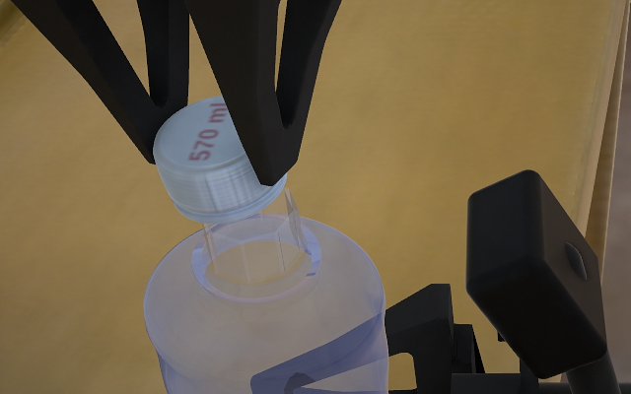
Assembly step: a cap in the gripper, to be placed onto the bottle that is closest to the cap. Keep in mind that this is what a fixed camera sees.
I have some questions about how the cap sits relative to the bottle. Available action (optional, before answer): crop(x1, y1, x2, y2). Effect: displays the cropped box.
crop(130, 50, 350, 270)
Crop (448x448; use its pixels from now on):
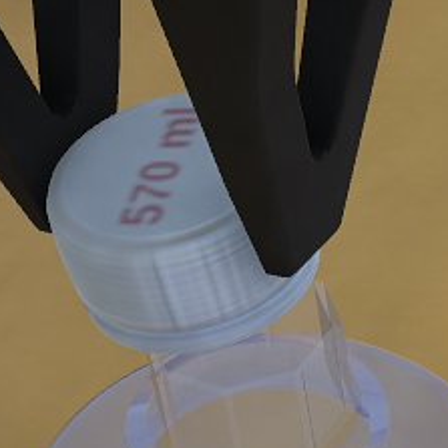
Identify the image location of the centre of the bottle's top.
[241, 326]
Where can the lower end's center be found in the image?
[203, 272]
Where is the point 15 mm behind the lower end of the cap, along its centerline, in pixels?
[174, 186]
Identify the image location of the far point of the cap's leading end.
[189, 199]
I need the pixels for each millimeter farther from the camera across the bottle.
4.6
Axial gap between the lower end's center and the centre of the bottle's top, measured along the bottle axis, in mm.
10 mm
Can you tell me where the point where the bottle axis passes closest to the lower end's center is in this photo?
[230, 269]
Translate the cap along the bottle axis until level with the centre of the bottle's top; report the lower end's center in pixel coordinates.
[214, 330]
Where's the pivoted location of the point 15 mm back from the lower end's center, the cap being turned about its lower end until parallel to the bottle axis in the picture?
[185, 181]
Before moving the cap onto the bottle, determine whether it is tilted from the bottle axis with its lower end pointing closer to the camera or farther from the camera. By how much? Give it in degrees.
farther, 2°
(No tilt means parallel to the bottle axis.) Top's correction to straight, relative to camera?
2° away from the camera.
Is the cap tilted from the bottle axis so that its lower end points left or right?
right
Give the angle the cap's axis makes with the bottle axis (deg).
6°
